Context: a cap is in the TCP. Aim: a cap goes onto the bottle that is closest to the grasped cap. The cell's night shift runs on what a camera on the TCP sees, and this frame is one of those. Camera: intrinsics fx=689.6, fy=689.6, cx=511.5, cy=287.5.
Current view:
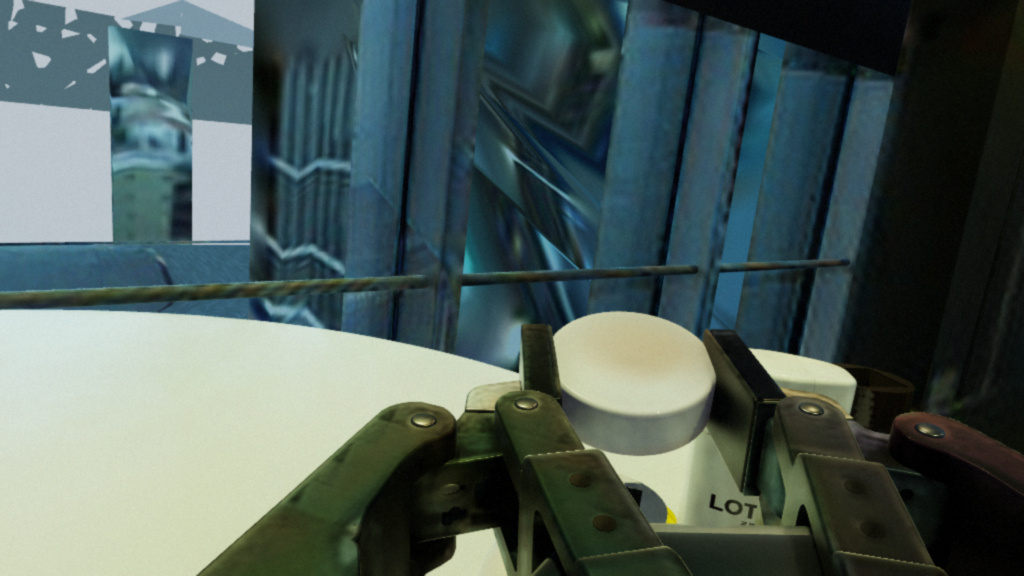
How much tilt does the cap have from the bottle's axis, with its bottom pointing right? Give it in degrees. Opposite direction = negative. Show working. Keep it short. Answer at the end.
Bottom at (625, 397)
10 mm back along its center line: (629, 364)
If it were straight, that would be at (630, 357)
The difference has a component of 0.5 px left
At about 4.28 px/mm, that's 0.5 / 4.28 = 0.1 mm
Its rear end leans asin(0.1 / 10) = 1° that way, so its bottom points right
Answer: 1
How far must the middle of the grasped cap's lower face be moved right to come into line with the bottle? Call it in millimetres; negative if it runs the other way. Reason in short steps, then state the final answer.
Bottom at (625, 397), bottle at (597, 499)
Gap along the axis ≈ 27.7 mm
Pushed straight on, it lands at (611, 501)
Its miss has a component of 14.2 px right
Scale that way ≈ 4.05 px/mm
Offset = 14.2 / 4.05 = 3.5 mm
Answer: -3.5
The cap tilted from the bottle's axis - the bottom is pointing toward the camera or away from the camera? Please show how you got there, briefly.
If it were straight, the cap would be seen about 71° from end-on
It's seen about 50° from end-on
Its rear end leans 71 - 50 = 21° toward the camera, so its bottom points away from the camera
Answer: Away
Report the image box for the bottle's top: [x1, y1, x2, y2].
[528, 467, 666, 538]
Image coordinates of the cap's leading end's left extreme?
(544, 385)
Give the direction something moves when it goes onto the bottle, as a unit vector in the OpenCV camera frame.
[-0.09, 0.98, 0.20]
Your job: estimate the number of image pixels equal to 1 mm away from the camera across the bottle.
1.9
